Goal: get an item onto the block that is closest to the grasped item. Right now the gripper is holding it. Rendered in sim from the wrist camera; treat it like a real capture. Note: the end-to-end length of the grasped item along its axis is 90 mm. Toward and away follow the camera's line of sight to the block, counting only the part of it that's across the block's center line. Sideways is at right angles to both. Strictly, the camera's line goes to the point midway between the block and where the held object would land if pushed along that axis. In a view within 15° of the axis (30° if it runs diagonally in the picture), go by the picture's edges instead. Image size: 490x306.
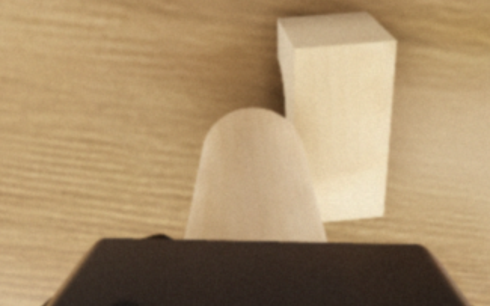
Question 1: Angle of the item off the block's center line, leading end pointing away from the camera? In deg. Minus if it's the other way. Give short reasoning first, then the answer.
Leading end at (252, 155)
30 mm back along its center line: (254, 200)
If it were straight, that would be at (268, 216)
The difference has a component of 18.3 px towards the camera
At about 3.33 px/mm, that's 18.3 / 3.33 = 5.5 mm
Its back end leans asin(5.5 / 30) = 11° that way, so its leading end points away from the camera
Answer: 11
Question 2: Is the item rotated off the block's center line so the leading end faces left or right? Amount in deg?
Right, 3°
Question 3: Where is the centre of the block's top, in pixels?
(342, 139)
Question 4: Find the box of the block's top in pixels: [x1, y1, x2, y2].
[293, 39, 397, 225]
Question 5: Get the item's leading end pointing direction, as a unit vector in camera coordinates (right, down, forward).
[0.05, -0.28, 0.96]
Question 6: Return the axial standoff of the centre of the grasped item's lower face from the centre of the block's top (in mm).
5.5 mm
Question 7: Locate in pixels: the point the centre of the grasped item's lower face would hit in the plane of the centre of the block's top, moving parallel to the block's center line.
(250, 145)
